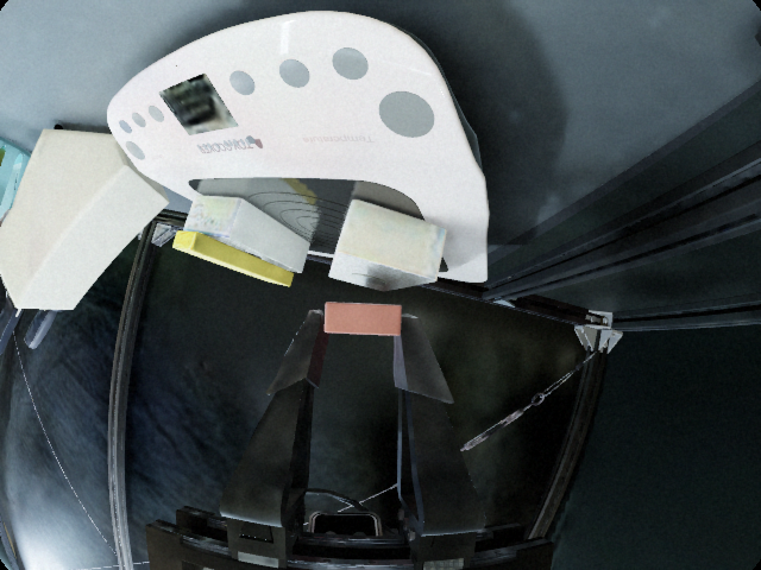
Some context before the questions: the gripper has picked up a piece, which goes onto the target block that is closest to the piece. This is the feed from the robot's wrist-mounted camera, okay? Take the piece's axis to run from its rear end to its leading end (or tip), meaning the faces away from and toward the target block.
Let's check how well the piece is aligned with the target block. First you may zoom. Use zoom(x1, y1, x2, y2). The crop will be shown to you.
zoom(280, 200, 470, 390)
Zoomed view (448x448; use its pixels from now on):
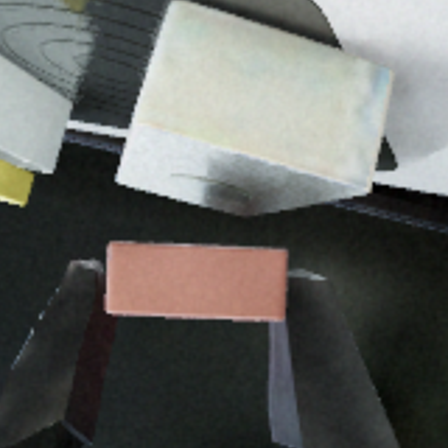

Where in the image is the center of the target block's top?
[211, 190]

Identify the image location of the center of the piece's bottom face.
[198, 243]

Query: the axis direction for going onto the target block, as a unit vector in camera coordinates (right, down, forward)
[0.24, -0.96, 0.13]

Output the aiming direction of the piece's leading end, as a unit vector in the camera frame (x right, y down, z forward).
[0.04, -1.00, 0.06]

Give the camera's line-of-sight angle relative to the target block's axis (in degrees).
82°

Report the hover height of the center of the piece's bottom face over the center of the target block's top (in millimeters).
10.5 mm

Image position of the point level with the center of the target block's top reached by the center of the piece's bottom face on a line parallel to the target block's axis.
[212, 189]

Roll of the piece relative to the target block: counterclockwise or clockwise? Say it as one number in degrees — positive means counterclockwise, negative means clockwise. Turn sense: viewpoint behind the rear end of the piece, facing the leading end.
9

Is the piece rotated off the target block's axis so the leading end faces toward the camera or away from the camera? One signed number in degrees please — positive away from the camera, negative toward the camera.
-3

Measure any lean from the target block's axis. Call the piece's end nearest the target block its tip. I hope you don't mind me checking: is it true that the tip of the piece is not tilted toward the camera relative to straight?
No

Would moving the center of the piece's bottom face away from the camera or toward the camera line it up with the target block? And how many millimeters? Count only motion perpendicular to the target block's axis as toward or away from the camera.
Hard to tell from this view: somewhere between 10.0 mm toward and 7.0 mm away. I'd look again from closer, or from another side.

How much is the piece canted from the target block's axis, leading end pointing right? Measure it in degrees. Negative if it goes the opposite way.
-12

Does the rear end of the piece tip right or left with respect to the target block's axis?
right
